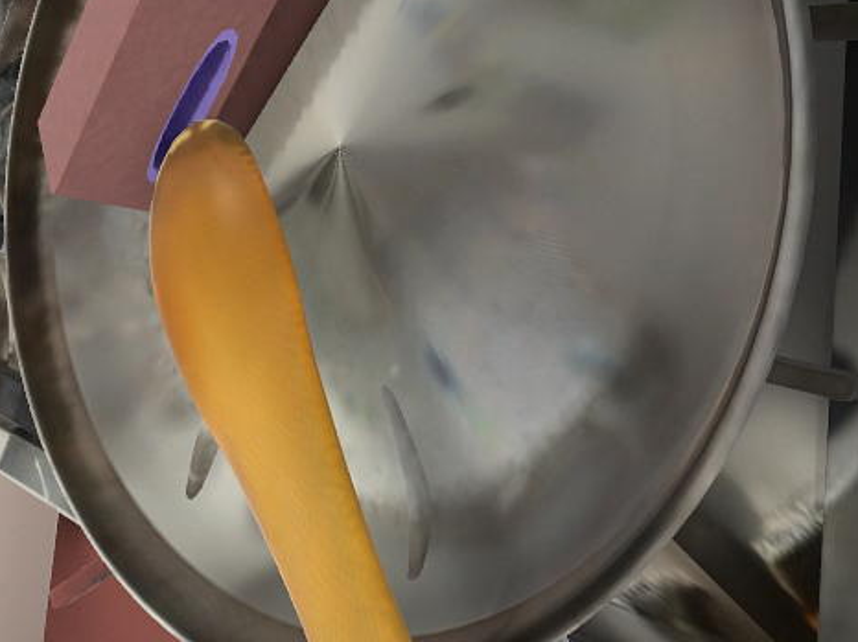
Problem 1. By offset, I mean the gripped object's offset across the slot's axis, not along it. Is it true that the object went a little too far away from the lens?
No
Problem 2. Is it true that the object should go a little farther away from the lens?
Yes
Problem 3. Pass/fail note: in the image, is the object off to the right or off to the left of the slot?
Off to the left
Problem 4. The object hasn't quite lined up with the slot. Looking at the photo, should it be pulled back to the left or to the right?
It should be pulled back to the right.
